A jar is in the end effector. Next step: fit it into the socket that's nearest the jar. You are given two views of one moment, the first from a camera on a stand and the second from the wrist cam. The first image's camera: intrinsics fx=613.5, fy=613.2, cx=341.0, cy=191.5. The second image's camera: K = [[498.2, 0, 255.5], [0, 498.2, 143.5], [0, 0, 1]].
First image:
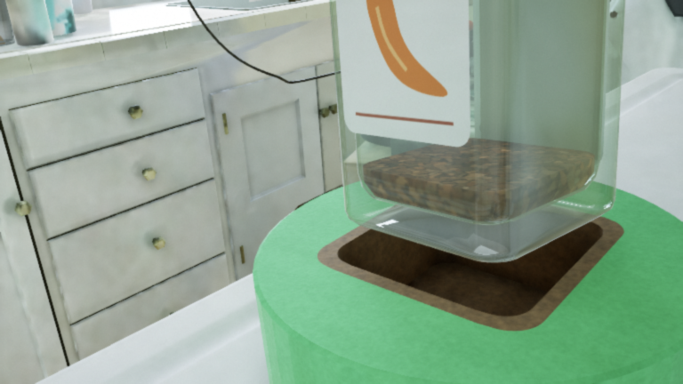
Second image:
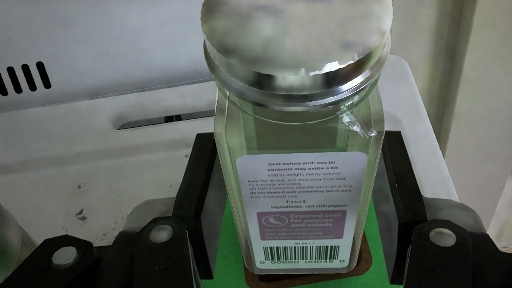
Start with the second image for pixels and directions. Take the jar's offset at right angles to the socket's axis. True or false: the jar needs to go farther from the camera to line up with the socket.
True

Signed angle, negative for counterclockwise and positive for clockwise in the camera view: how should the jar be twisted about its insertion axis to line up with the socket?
-8°

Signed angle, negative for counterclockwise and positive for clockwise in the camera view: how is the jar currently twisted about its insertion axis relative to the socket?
8°

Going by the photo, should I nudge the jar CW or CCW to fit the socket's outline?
Nudge it 8° CCW.

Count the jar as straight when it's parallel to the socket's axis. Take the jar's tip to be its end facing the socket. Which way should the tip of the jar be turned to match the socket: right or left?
Right

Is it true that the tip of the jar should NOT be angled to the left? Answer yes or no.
yes

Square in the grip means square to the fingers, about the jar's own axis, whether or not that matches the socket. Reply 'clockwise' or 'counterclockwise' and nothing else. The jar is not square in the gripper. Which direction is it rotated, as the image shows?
counterclockwise

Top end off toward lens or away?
toward
